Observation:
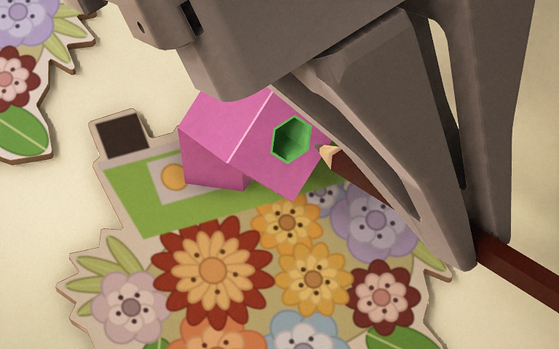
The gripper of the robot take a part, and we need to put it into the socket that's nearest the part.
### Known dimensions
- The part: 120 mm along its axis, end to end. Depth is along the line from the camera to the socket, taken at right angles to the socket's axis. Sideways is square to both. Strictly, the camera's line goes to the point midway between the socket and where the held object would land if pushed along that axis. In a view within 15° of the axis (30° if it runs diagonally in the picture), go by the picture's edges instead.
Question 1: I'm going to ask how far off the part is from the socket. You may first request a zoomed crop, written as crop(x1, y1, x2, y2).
crop(260, 80, 390, 210)
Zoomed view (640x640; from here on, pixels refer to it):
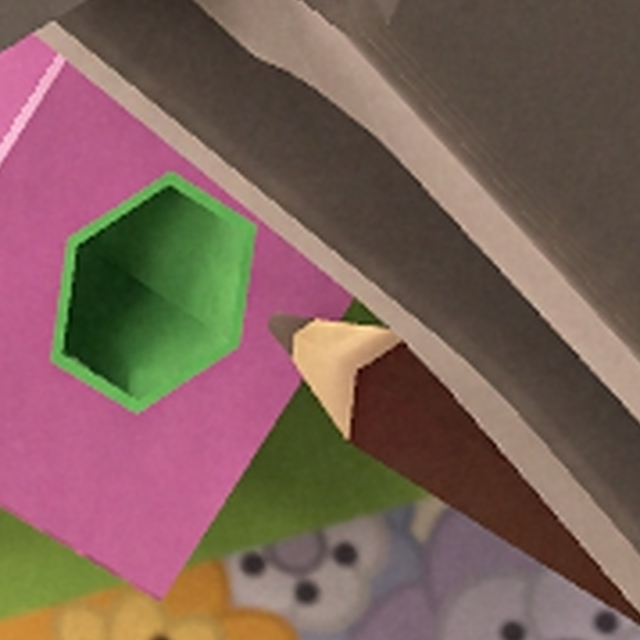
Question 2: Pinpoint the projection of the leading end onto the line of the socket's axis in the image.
(197, 321)
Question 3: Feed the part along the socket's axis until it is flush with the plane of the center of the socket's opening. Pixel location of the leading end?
(229, 291)
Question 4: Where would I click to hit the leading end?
(272, 320)
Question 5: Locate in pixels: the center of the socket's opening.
(154, 293)
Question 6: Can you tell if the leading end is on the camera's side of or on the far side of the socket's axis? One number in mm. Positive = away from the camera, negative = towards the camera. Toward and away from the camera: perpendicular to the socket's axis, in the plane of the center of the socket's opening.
4.0
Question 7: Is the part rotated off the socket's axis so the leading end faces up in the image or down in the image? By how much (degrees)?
Down, 1 degree
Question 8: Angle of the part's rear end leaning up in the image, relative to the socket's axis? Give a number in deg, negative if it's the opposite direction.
1
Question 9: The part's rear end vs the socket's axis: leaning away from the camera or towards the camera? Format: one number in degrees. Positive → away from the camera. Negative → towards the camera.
-1
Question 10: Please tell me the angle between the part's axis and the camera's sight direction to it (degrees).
34 degrees
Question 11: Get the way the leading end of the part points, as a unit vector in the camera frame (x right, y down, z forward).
[-0.46, -0.31, 0.83]
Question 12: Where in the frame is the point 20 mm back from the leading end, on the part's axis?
(461, 436)
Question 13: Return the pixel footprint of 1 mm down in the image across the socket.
19.0
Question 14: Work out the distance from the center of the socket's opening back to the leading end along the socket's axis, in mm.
4.7 mm
